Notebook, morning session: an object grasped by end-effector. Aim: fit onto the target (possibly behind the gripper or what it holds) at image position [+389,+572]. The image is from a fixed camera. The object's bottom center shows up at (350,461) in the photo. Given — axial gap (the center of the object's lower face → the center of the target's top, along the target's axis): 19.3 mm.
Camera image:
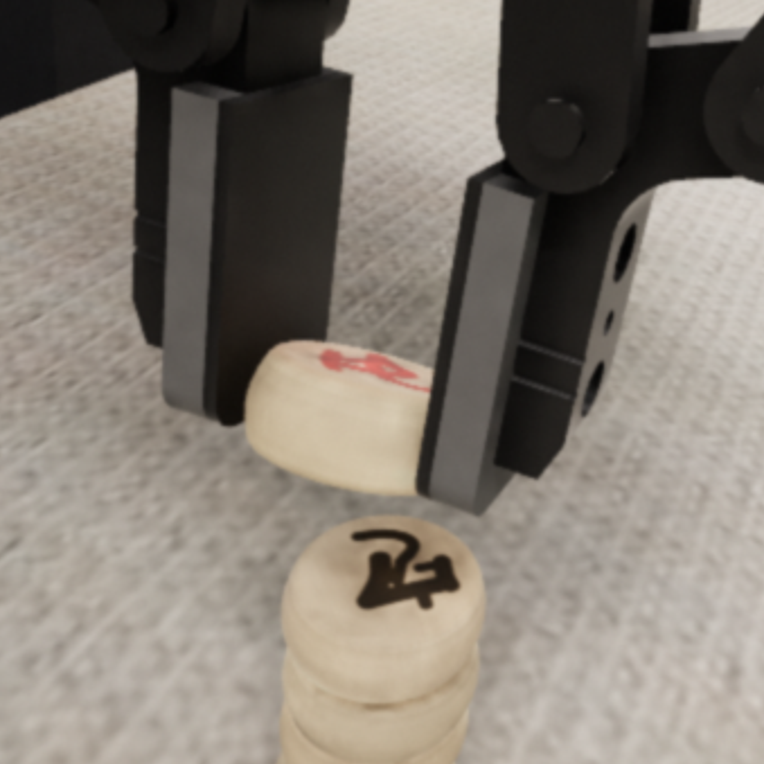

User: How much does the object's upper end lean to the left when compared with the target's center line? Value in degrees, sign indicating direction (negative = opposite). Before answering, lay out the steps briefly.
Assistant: Bottom at (350,461)
10 mm back along its center line: (373,379)
If it were straight, that would be at (356,390)
The difference has a component of 15.5 px to the right
At about 9.25 px/mm, that's 15.5 / 9.25 = 1.7 mm
Its upper end leans asin(1.7 / 10) = 10° that way, so its bottom points to the left
So: -10
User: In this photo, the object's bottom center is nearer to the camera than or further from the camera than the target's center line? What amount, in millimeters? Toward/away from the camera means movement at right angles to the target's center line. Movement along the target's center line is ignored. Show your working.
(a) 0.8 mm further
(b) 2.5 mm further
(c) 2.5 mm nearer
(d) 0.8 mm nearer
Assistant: Bottom at (350,461), target at (389,572)
Gap along the axis ≈ 19.3 mm
Pushed straight on, it lands at (338,585)
Its miss has a component of 14.8 px nearer to the camera
Scale that way ≈ 5.83 px/mm
Offset = 14.8 / 5.83 = 2.5 mm
So: c
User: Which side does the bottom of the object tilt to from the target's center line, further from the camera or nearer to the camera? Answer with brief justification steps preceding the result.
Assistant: If it were straight, the object would be seen about 51° from end-on
It's seen about 74° from end-on
Its upper end leans 74 - 51 = 23° further from the camera, so its bottom points nearer to the camera
So: nearer
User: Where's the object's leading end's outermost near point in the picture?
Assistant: (352,495)
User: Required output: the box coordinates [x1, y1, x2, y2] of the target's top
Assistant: [292, 510, 482, 644]
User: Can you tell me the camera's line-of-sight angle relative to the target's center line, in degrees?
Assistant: 46
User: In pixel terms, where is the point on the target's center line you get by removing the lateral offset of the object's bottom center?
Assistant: (404,451)
